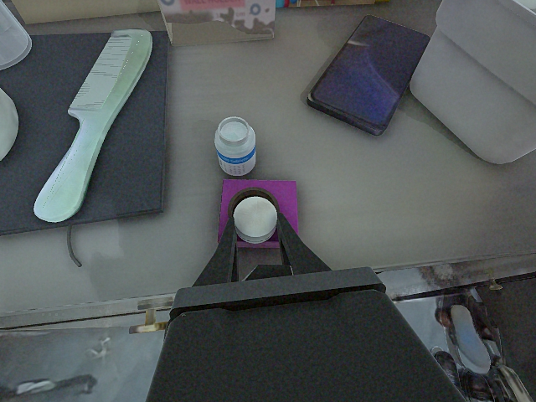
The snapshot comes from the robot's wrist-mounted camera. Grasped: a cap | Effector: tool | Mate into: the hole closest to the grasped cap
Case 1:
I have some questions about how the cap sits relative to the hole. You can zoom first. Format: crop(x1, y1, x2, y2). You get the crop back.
crop(180, 160, 310, 290)
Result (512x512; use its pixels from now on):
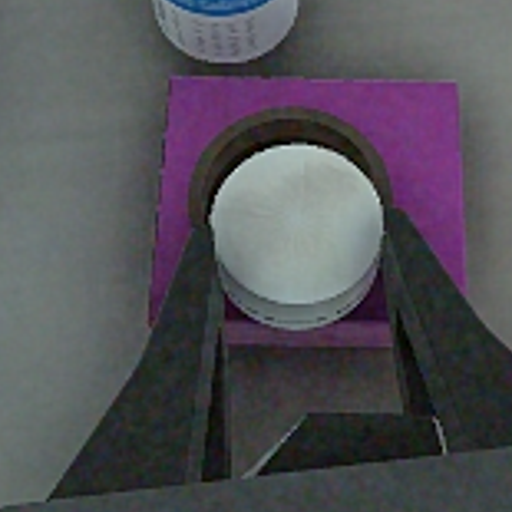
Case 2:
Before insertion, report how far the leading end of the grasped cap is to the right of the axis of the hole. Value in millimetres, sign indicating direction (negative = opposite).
0.7
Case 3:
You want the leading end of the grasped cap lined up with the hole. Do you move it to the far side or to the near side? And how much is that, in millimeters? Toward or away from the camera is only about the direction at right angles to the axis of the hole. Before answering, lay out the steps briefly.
Leading end at (296, 247), hole at (290, 196)
Gap along the axis ≈ 5.2 mm
Pushed straight in, it lands at (297, 258)
Its miss has a component of 62.0 px to the near side
Scale that way ≈ 5.45 px/mm
Offset = 62.0 / 5.45 = 11.4 mm
Final answer: Far side, 11.4 mm
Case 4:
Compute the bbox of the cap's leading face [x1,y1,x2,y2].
[213, 171, 379, 329]
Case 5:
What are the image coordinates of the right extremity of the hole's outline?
(377, 192)
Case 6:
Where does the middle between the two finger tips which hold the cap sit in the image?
(299, 241)
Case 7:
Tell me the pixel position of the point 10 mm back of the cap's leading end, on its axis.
(297, 225)
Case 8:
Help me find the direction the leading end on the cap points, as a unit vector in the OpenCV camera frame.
[-0.06, 0.42, 0.91]
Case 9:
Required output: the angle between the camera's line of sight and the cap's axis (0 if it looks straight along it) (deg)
20°
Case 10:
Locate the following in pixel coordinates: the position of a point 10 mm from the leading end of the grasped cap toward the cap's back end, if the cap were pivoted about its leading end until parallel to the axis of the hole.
(295, 225)
